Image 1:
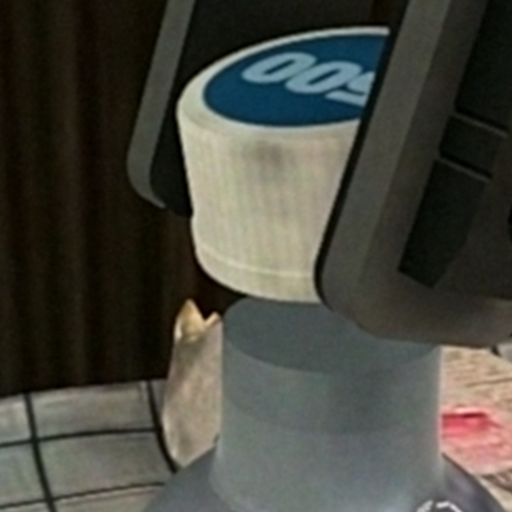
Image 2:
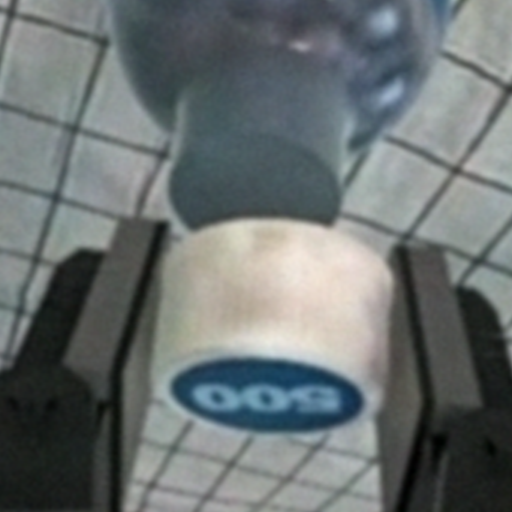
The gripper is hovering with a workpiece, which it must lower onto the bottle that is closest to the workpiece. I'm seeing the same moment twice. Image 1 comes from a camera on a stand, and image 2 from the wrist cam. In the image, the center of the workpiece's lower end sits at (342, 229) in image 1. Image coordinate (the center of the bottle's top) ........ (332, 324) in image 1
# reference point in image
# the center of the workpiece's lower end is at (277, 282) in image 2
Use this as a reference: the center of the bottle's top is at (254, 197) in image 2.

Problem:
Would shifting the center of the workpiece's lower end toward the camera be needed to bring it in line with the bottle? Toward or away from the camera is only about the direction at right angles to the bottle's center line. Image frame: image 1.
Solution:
no

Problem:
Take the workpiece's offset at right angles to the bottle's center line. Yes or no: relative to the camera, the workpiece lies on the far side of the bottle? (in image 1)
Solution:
No

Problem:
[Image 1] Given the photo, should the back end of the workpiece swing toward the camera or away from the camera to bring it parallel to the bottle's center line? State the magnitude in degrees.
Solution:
away, 6°

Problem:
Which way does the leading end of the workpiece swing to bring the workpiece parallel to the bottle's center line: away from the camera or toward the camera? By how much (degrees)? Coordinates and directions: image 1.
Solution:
toward, 6°

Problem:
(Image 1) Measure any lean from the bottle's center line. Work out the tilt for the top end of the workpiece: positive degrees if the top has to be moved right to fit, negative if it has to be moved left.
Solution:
+7°

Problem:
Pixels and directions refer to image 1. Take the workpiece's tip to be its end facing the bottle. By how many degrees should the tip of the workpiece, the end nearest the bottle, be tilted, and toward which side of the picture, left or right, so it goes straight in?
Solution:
7° to the left
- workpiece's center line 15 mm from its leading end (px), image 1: (326, 96)
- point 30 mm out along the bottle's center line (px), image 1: (339, 62)
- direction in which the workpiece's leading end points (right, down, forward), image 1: [0.15, 0.85, 0.51]
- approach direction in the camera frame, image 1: [0.02, 0.90, 0.43]
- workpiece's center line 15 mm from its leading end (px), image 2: (268, 384)
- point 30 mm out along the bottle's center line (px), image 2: (234, 372)
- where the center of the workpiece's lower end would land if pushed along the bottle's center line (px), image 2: (283, 210)
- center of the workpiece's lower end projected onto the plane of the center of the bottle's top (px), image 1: (338, 342)

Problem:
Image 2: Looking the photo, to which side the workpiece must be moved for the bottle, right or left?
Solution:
Left

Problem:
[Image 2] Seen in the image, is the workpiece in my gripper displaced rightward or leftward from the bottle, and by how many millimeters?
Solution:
Rightward, 4.3 mm
